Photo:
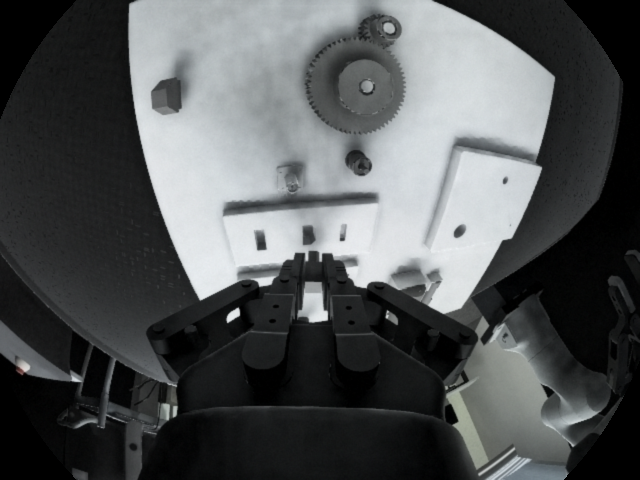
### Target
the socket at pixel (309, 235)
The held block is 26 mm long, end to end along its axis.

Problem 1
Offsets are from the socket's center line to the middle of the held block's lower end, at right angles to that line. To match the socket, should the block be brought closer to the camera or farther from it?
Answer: Closer
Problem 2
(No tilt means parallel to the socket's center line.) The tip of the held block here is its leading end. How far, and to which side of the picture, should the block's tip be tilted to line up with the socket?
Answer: 14° to the left
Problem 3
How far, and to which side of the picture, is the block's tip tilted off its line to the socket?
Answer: 14° to the right
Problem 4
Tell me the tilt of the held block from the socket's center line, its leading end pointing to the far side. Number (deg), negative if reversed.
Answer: -15
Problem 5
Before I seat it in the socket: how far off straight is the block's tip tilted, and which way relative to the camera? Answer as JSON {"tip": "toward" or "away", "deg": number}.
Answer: {"tip": "toward", "deg": 15}
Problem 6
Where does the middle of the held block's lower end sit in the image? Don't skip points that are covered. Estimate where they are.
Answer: (313, 256)
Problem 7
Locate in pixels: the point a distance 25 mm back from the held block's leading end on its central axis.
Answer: (313, 286)
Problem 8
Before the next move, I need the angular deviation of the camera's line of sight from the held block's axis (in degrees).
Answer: 60°
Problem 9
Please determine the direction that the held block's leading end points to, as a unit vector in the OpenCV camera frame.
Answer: [0.01, -0.83, 0.57]
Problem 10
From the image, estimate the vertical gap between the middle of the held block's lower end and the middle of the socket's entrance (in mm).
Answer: 11.0 mm
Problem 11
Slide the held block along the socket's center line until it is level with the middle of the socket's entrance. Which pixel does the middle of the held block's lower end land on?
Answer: (311, 247)
